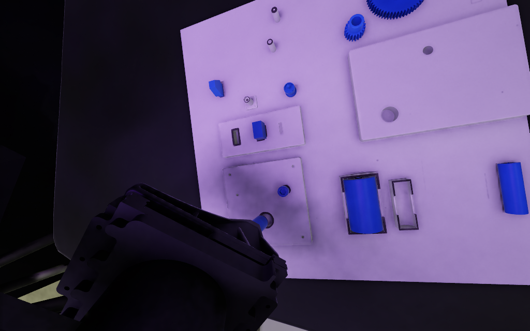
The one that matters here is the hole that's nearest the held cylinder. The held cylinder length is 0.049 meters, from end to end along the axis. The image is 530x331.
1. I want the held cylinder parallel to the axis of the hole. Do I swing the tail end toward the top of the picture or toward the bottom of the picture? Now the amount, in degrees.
Hard to tell from this view: somewhere between 8.0° up and 30.0° down. A closer look or another angle would help.
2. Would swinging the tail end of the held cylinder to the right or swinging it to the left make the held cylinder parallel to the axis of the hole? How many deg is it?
Hard to tell from this view: probably between 19.0° left and 21.0° right. I'd look again from closer, or from another side.
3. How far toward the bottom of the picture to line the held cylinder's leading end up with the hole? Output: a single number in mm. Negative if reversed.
7.1
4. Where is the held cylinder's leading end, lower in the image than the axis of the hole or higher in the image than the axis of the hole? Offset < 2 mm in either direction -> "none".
higher
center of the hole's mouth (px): [266, 220]
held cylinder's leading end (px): [261, 221]
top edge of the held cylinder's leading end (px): [261, 215]
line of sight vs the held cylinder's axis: 25.0°
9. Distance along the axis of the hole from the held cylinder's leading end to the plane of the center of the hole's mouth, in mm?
Hard to tell at this size: roughly 16 to 45 mm. A closer look would help.
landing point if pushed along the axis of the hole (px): [269, 215]
